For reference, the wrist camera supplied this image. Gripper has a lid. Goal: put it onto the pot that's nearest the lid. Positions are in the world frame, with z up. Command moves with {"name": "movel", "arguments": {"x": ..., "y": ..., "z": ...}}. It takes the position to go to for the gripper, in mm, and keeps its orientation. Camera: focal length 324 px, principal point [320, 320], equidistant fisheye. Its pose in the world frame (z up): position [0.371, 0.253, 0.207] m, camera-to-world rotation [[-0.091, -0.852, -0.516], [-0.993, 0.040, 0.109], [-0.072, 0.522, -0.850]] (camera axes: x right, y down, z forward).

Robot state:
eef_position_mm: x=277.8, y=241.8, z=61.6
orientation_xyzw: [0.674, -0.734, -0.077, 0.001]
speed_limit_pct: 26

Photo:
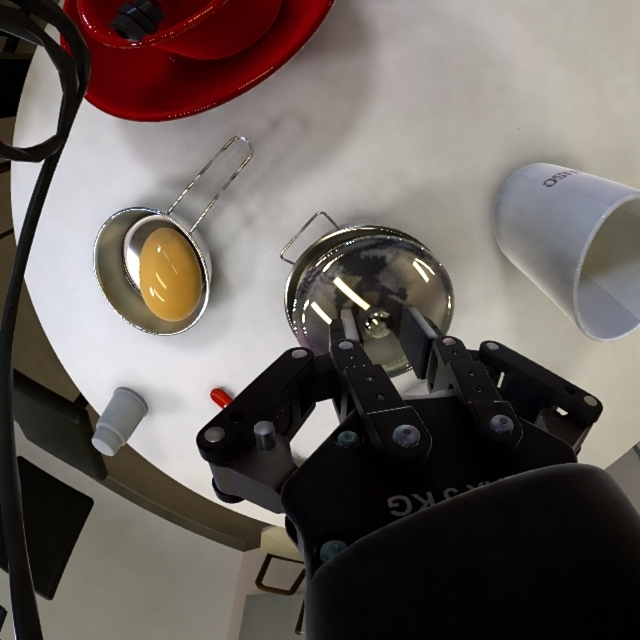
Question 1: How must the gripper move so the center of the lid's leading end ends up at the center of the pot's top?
{"name": "movel", "arguments": {"x": 276.3, "y": 246.0, "z": 47.3}}

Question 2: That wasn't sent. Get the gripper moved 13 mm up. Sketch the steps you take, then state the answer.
Now at x=277.8, y=241.8, z=61.6
Move by x=0.0, y=0.0, z=13.0
x: 277.8 + 0.0 = 277.8
y: 241.8 + 0.0 = 241.8
z: 61.6 + 13.0 = 74.6
So: {"name": "movel", "arguments": {"x": 277.8, "y": 241.8, "z": 74.6}}
